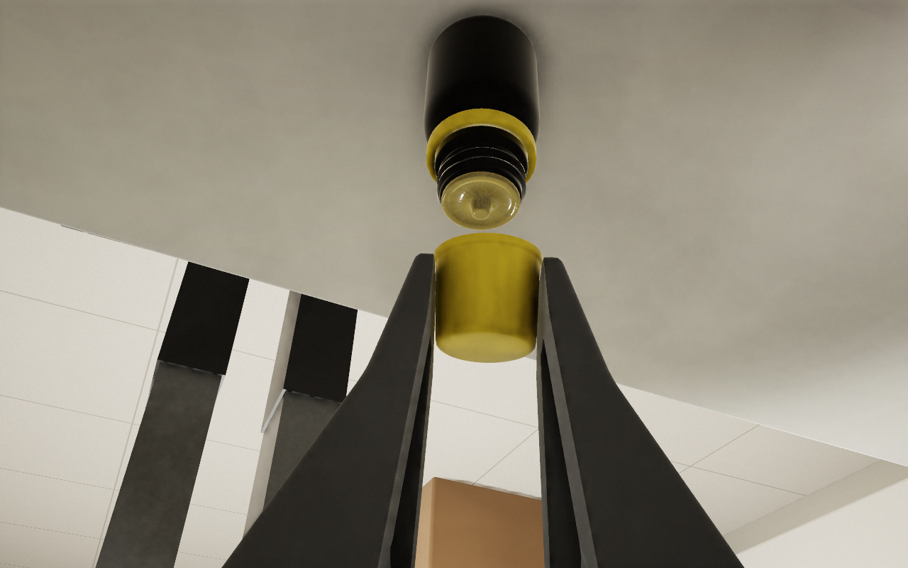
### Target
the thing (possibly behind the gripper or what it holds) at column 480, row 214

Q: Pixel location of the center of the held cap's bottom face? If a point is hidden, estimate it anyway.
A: (487, 258)
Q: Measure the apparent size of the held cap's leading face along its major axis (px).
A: 109 px
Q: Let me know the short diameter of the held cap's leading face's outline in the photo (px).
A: 49 px
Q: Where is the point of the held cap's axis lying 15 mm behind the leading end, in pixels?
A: (486, 328)
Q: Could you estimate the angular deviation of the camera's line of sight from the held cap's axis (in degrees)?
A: 64 deg
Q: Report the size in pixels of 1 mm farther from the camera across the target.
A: 3.6
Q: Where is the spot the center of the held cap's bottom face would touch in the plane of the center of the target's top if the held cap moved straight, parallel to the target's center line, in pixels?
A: (487, 242)
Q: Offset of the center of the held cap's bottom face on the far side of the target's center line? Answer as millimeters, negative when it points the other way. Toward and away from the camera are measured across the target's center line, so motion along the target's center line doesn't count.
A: 8.2
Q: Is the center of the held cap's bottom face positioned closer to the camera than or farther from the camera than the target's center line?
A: farther
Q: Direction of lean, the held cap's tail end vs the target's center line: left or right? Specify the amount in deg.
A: left, 1 deg
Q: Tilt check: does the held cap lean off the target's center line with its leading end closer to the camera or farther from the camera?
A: closer
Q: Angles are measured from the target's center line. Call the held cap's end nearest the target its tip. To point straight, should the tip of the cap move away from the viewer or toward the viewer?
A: away
